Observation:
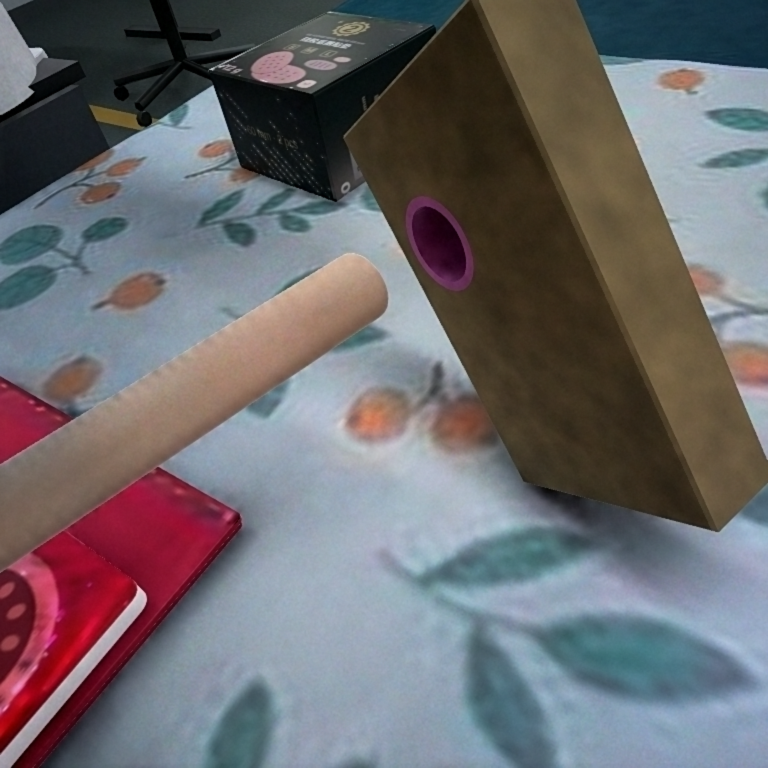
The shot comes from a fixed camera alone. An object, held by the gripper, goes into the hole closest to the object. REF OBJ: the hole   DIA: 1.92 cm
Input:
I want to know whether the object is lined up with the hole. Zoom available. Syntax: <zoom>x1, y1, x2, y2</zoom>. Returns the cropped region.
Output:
<zoom>140, 110, 550, 520</zoom>
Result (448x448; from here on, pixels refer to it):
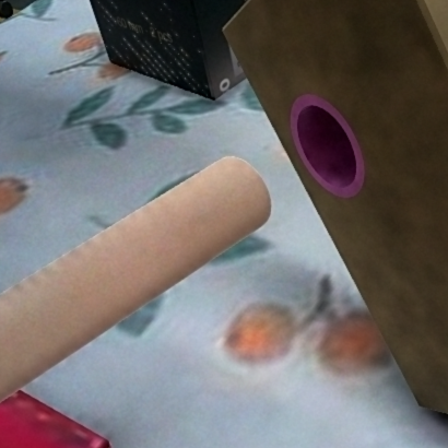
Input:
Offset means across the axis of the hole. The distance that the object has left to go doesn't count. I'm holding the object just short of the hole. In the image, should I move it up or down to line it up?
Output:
down
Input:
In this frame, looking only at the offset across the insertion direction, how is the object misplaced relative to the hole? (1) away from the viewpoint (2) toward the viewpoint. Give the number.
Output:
2
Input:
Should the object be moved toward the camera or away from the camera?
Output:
away from the camera
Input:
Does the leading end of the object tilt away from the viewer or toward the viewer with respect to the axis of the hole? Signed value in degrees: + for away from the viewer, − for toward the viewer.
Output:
1
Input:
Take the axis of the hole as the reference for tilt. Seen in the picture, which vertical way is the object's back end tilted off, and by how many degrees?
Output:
Down, 2°
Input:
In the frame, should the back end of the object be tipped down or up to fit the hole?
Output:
up
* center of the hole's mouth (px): (325, 147)
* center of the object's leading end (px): (257, 182)
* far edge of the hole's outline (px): (306, 158)
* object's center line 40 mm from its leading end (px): (86, 292)
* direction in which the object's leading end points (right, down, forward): [0.76, -0.55, 0.34]
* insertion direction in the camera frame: [0.78, -0.52, 0.33]
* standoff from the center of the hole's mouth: 0.0199 m
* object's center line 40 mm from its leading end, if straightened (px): (81, 286)
